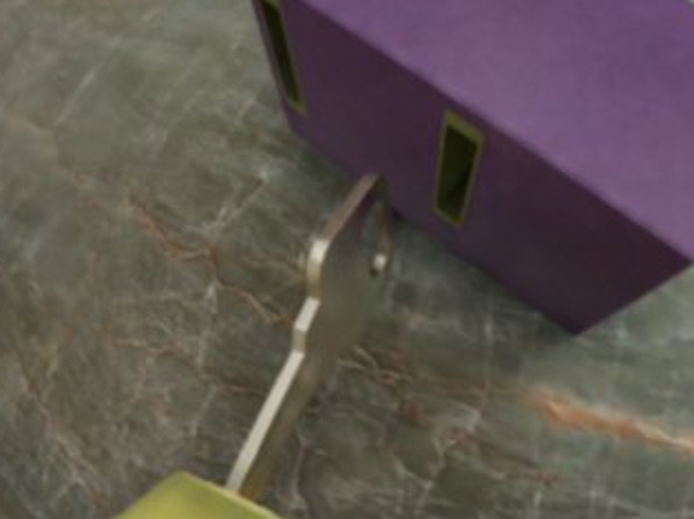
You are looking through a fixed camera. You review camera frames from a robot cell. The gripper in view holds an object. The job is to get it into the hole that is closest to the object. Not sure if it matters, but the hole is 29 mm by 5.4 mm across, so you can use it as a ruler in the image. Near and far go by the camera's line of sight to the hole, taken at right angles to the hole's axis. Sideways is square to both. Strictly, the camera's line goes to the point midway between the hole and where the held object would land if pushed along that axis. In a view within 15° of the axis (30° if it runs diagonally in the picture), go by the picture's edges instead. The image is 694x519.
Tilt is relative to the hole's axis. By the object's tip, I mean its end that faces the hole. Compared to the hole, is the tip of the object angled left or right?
Left.
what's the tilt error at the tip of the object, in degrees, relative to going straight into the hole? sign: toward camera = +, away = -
-15.7°
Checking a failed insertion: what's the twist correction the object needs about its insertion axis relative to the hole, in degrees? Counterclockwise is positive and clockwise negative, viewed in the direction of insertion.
-10.5°
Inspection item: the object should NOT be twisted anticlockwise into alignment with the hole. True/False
True
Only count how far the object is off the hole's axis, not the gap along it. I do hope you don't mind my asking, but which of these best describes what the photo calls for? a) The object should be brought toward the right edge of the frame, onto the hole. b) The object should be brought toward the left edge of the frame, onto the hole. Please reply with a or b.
a
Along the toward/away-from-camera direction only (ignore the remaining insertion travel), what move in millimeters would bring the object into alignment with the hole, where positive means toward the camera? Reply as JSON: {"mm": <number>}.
{"mm": -5}
